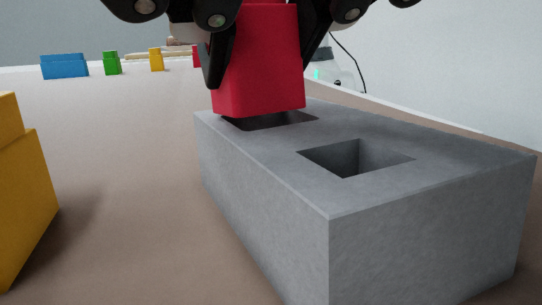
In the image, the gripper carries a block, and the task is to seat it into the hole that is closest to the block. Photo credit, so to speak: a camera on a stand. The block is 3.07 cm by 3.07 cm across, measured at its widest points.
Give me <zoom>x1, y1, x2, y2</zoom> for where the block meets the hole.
<zoom>170, 0, 400, 230</zoom>
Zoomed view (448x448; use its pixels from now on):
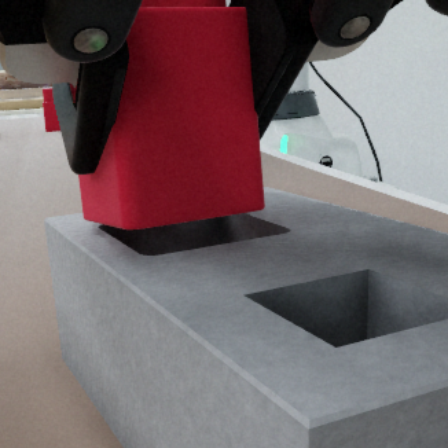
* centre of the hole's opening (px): [190, 228]
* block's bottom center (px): [170, 214]
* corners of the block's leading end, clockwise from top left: [80, 219], [202, 202], [270, 209], [128, 231]
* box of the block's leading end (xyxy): [80, 202, 270, 231]
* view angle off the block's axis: 84°
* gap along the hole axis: 3 mm
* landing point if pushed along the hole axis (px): [171, 230]
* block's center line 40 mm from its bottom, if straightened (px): [156, 10]
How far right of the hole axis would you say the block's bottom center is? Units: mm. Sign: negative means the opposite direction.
-4
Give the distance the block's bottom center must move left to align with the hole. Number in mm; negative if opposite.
-4
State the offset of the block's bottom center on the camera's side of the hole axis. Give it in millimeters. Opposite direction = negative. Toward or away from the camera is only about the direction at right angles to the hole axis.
1
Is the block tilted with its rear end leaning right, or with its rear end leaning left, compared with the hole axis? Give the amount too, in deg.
left, 2°
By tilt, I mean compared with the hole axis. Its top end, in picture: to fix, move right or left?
right
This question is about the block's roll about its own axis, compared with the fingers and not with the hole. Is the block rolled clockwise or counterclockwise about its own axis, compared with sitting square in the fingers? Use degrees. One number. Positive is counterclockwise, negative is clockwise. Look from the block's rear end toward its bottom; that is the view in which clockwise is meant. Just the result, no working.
6
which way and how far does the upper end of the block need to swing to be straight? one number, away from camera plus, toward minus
-5°
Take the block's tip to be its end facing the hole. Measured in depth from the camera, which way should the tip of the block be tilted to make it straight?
Away from the camera
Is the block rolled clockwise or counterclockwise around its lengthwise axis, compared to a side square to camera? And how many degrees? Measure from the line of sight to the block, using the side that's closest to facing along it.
counterclockwise, 23°
